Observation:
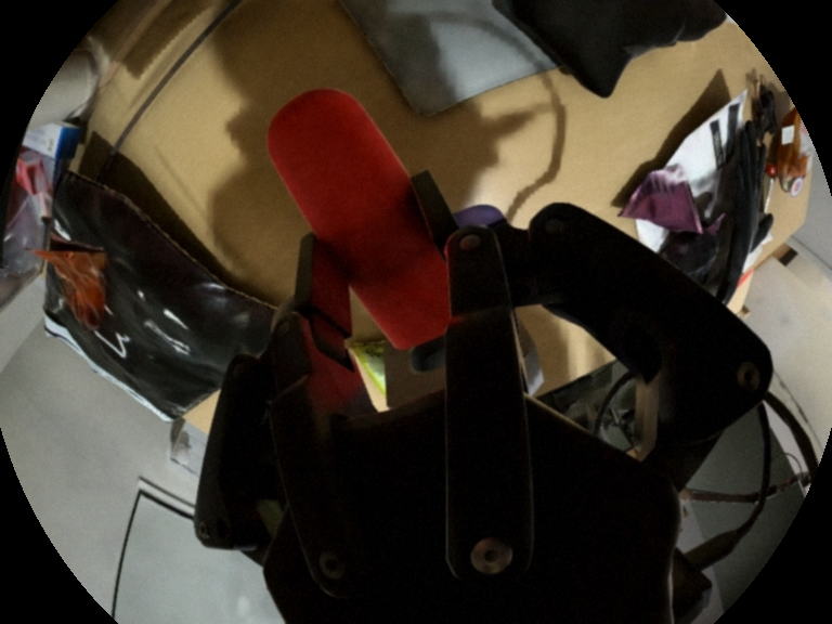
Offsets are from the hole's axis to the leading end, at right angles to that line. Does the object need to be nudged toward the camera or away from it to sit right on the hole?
Away from it
